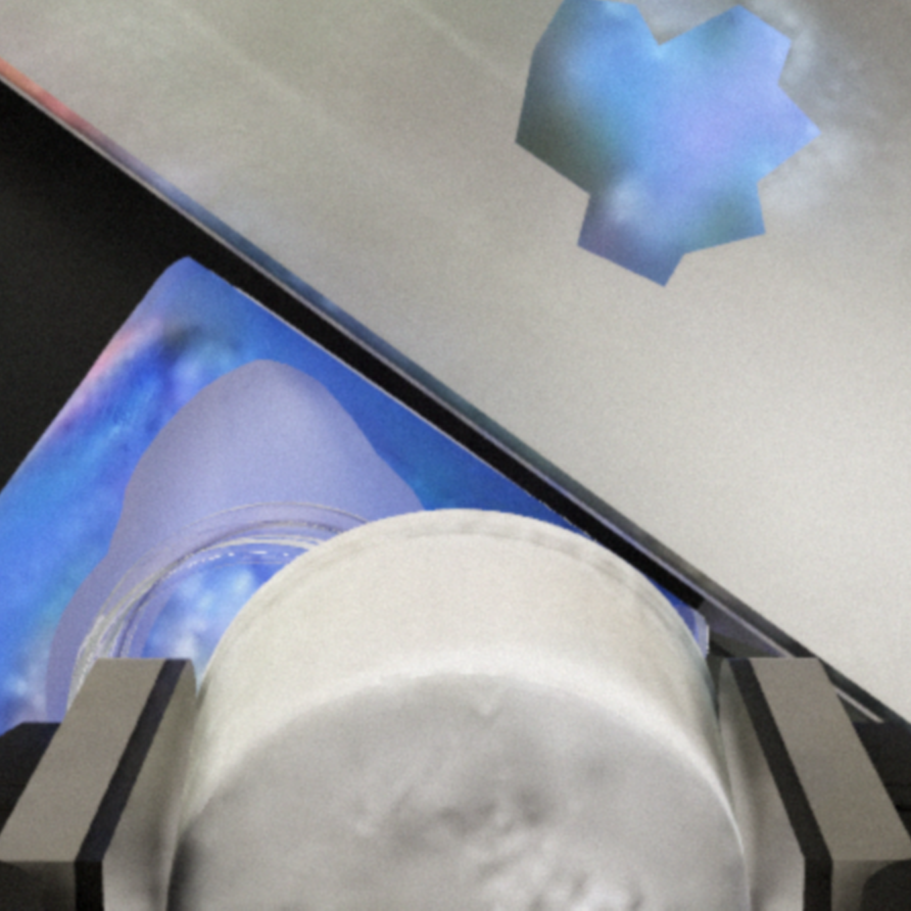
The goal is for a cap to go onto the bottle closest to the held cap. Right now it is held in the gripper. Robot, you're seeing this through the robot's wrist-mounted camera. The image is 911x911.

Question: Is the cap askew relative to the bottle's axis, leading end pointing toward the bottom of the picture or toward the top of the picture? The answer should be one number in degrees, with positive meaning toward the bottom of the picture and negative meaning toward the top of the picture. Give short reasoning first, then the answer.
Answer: Leading end at [456, 752]
20 mm back along its center line: [459, 904]
If it were straight, that would be at [457, 784]
The difference has a component of 123.7 px toward the bottom of the picture
At about 15.2 px/mm, that's 123.7 / 15.2 = 8.1 mm
Its back end leans asin(8.1 / 20) = 24° that way, so its leading end points toward the top of the picture
Final answer: -24

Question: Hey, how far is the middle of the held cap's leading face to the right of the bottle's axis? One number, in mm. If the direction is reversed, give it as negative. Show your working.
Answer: Leading end at [456, 752], bottle at [259, 733]
Gap along the axis ≈ 19.5 mm
Pushed straight on, it lands at [456, 728]
Its miss has a component of 196.6 px to the right
Scale that way ≈ 11.6 px/mm
Offset = 196.6 / 11.6 = 16.9 mm
Final answer: 16.9

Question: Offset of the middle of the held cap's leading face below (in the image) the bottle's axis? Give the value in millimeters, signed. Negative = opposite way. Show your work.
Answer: Leading end at [456, 752], bottle at [259, 733]
Gap along the axis ≈ 19.5 mm
Pushed straight on, it lands at [456, 728]
Its miss has a component of 5.2 px toward the top of the picture
Scale that way ≈ 11.78 px/mm
Offset = 5.2 / 11.78 = 0.4 mm
Final answer: -0.4
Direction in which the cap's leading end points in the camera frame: [-0.01, -0.31, 0.95]
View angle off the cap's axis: 30°
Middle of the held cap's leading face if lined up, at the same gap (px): [235, 758]
